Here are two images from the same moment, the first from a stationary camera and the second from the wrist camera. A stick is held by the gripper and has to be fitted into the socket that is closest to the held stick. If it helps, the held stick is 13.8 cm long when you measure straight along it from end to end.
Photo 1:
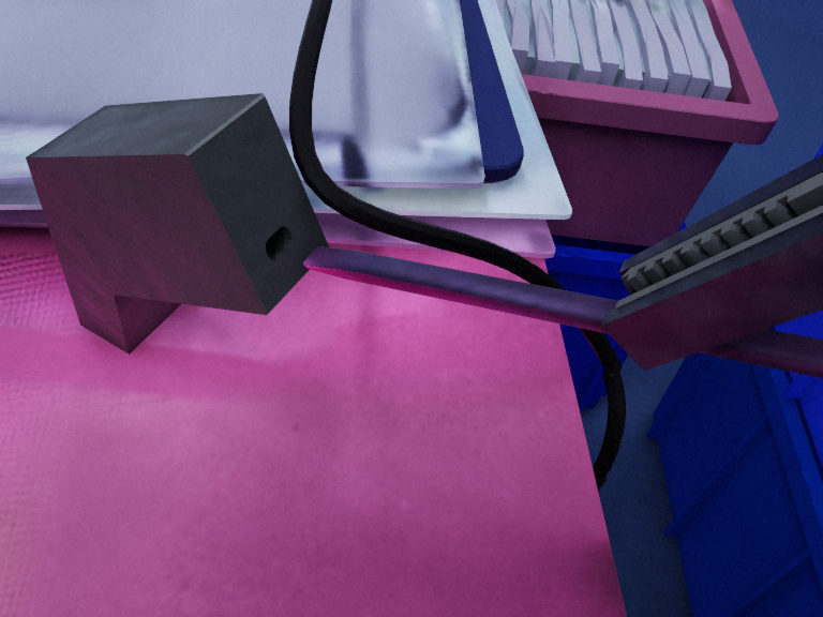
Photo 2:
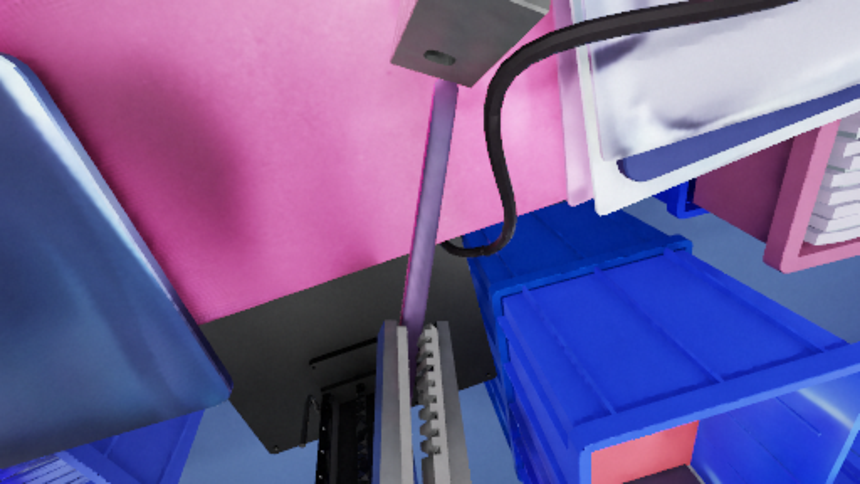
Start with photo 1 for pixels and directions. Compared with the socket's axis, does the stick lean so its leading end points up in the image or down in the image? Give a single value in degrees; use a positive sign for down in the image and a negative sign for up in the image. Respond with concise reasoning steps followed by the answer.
Leading end at (309,256)
50 mm back along its center line: (520,298)
If it were straight, that would be at (507,271)
The difference has a component of 26.9 px down in the image
At about 5.08 px/mm, that's 26.9 / 5.08 = 5.3 mm
Its back end leans asin(5.3 / 50) = 6° that way, so its leading end points up in the image
=> -6

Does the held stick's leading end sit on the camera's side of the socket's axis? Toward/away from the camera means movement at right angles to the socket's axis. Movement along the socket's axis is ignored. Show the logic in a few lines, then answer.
Photo 1: leading end at (309,256), socket at (279,243)
Photo 2: leading end at (447,81), socket at (439,58)
Let g be the gap along the axis, d the offset away from photo 1's camera, and s the offset downward in photo 1
s ≈ 2.4 mm
In photo 1 it looks 7.0 mm out along the axis: 0.73 g + 0.69 d - 0.01 s = 7.0
In photo 2 it looks 3.2 mm across the axis (right is positive): 0.62 d - 0.79 s = 3.2
Solving: g = 1.9 mm, d = 8.2 mm
=> No

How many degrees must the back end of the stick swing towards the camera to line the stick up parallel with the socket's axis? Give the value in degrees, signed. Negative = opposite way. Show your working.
If it were straight, the stick would be seen about 49° from end-on
It's seen about 59° from end-on
Its back end leans 59 - 49 = 10° away from the camera, so its leading end points towards the camera
=> 10
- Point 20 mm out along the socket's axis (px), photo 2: (427,132)
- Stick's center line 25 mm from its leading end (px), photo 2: (434,170)
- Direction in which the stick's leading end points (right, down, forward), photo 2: [0.15, -0.98, -0.14]
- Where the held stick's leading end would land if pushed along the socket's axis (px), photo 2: (448,74)
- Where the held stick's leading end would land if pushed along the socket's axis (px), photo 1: (303,256)

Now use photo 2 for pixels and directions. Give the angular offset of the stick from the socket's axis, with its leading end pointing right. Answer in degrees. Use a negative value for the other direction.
-1
